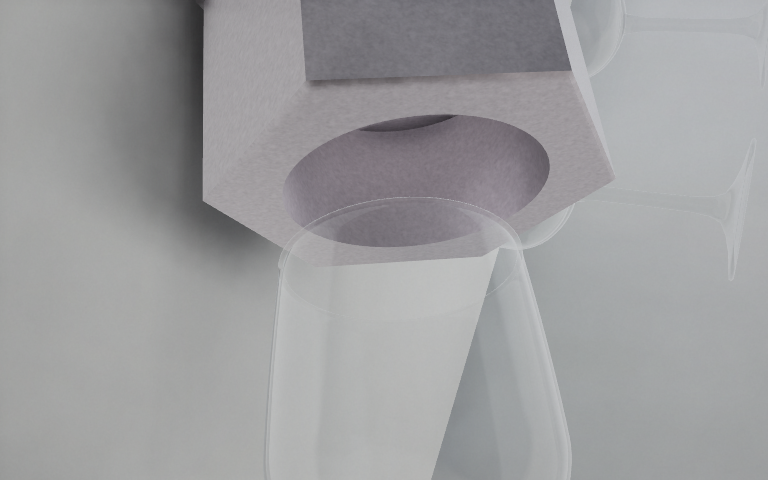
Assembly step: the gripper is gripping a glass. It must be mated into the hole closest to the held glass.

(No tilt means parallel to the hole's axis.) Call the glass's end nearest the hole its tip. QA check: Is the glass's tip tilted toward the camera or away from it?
The tip is tilted 8.1° away from the camera.

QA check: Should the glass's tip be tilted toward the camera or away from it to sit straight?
The tip should be tilted 8.1° toward the camera.

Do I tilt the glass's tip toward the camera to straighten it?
Yes.

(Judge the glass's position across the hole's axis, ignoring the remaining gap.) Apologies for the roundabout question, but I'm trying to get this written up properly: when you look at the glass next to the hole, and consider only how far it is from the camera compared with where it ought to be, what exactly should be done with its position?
Move it closer to the camera

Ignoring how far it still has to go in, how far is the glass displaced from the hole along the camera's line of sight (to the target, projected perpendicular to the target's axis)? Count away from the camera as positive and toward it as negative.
+7 mm

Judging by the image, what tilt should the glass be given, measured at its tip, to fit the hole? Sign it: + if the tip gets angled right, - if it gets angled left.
-2.0°

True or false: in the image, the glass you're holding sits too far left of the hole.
True
